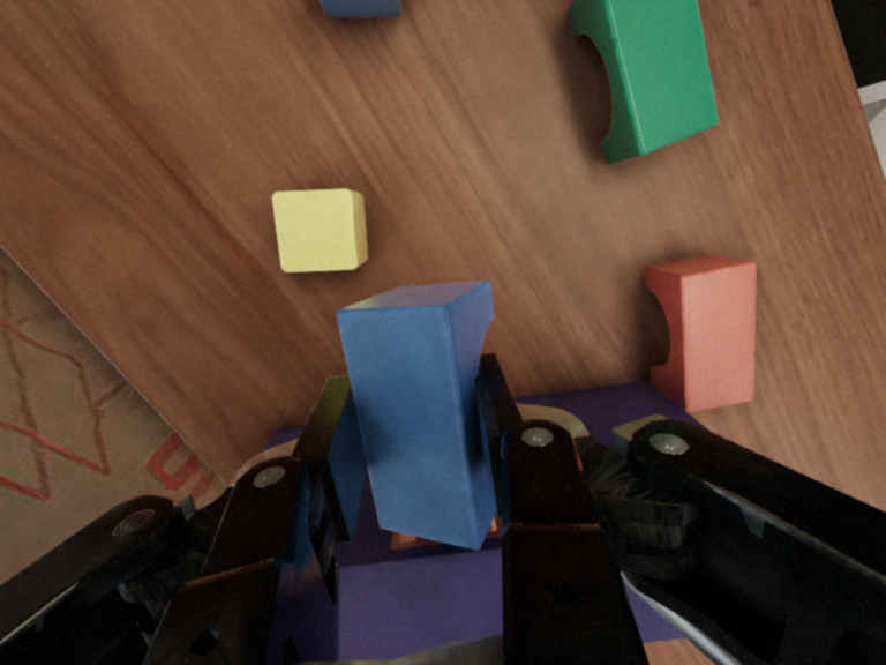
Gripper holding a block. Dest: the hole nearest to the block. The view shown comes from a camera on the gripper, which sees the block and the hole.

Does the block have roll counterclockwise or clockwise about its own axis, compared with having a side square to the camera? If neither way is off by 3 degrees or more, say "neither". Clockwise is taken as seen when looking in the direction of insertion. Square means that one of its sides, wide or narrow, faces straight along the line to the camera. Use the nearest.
clockwise
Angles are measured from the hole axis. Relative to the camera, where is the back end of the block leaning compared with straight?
Away from the camera
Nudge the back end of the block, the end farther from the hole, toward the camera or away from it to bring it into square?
Toward the camera
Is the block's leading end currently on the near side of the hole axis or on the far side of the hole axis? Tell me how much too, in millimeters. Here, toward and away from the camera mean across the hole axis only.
16.0 mm to the near side
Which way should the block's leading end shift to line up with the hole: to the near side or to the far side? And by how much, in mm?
16.0 mm to the far side
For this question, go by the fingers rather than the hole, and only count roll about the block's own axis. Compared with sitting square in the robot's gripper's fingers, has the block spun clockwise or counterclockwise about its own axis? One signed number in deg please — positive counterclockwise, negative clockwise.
-26
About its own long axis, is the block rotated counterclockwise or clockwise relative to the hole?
clockwise
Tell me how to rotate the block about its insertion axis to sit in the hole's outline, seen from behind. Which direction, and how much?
Counterclockwise, 25 degrees
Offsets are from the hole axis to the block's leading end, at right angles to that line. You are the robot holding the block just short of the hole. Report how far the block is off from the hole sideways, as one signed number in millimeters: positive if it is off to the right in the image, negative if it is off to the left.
+0.9 mm
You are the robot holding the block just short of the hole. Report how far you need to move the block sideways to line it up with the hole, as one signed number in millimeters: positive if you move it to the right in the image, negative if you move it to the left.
-0.9 mm
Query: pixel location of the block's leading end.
(449, 502)
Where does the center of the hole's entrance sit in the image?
(446, 502)
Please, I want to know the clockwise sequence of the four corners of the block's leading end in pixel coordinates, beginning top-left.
(427, 466), (512, 478), (479, 553), (378, 530)
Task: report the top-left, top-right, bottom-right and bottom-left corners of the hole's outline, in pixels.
(405, 479), (485, 469), (497, 531), (398, 543)
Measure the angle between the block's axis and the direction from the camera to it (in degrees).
53
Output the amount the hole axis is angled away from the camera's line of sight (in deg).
51
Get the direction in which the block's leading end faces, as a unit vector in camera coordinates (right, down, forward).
[0.13, 0.96, 0.25]
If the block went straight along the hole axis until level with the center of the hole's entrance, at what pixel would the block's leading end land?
(454, 538)
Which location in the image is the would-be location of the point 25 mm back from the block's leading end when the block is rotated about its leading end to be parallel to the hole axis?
(437, 424)
